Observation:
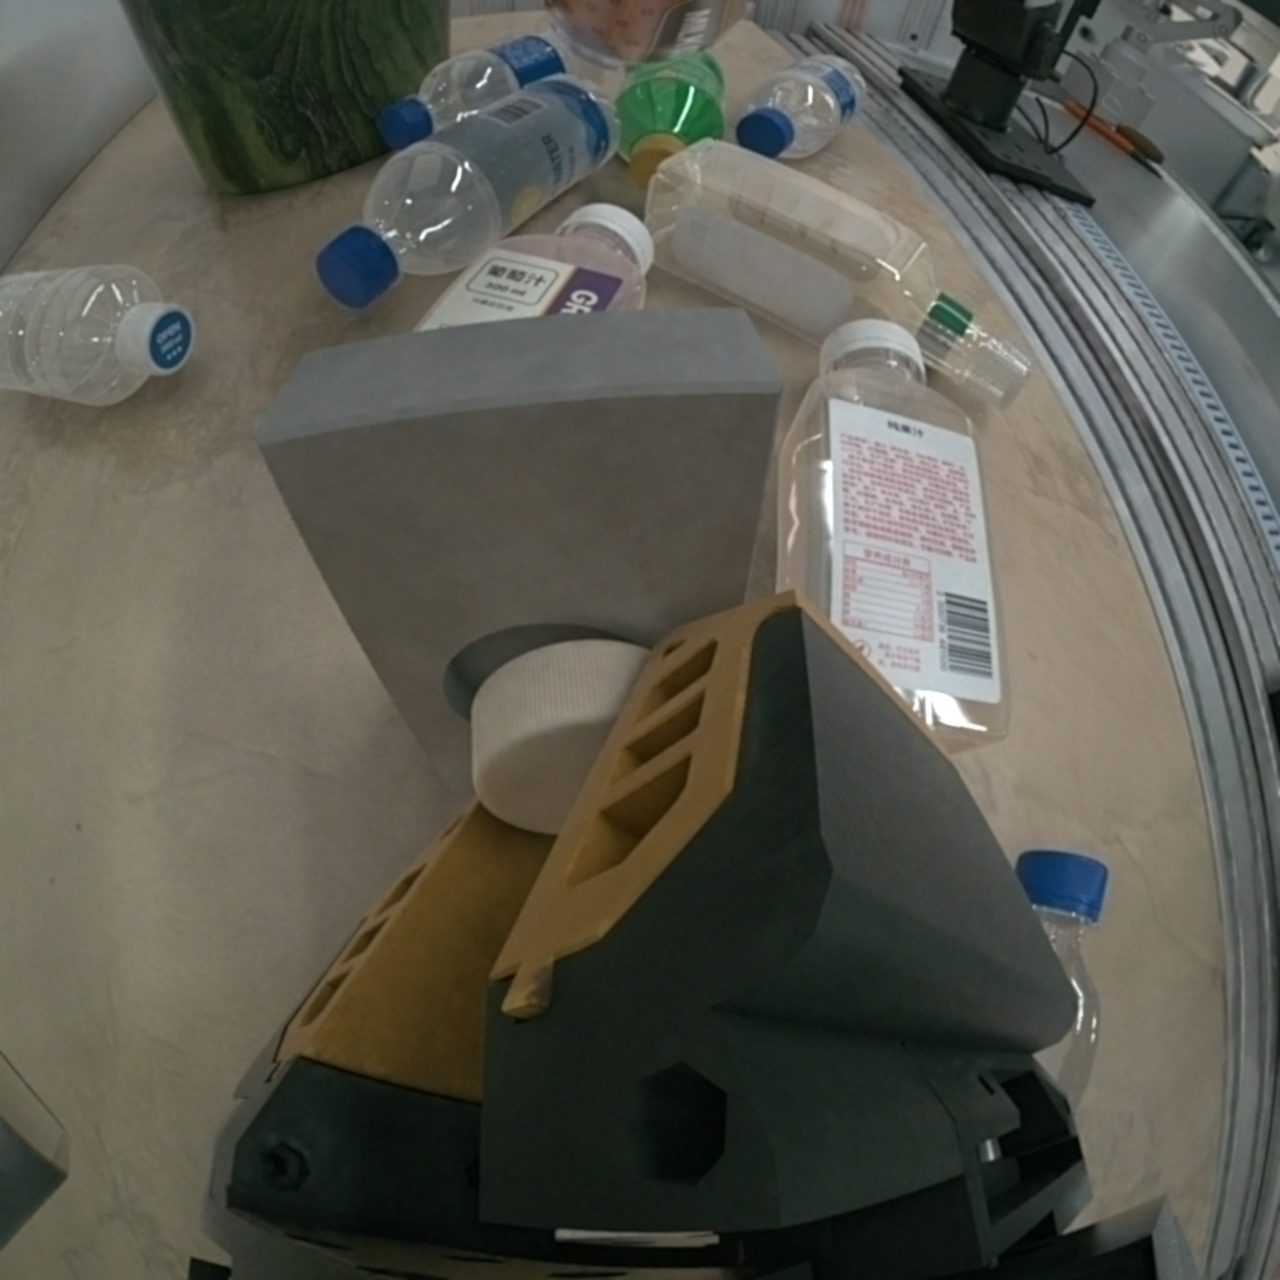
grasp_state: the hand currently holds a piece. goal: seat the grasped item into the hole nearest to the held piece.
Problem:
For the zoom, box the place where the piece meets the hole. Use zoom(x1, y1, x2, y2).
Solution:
zoom(380, 460, 810, 890)
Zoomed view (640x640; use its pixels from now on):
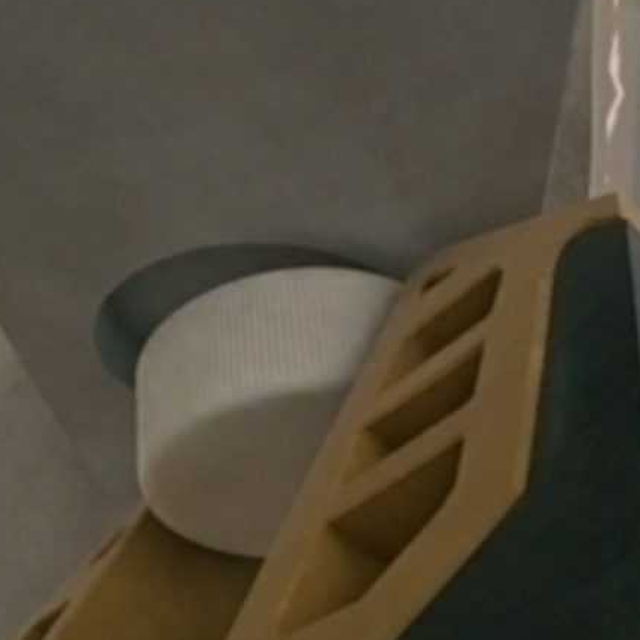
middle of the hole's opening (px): [256, 344]
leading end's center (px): [301, 379]
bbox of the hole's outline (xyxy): [93, 242, 419, 421]
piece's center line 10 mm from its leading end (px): [310, 456]
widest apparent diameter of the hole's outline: 326 px
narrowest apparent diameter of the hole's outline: 178 px
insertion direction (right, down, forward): [-0.09, -0.80, 0.60]
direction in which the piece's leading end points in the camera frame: [-0.15, -0.73, 0.67]
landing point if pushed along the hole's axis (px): [299, 345]
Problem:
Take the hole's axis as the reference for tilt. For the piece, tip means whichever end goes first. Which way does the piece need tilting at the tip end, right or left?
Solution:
Right
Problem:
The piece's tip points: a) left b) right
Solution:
a
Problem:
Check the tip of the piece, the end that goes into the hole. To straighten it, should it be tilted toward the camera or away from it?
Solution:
Toward the camera
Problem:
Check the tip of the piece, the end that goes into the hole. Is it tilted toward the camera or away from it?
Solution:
Away from it
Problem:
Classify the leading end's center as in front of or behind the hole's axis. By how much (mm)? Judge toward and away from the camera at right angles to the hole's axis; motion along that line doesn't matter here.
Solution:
0 mm
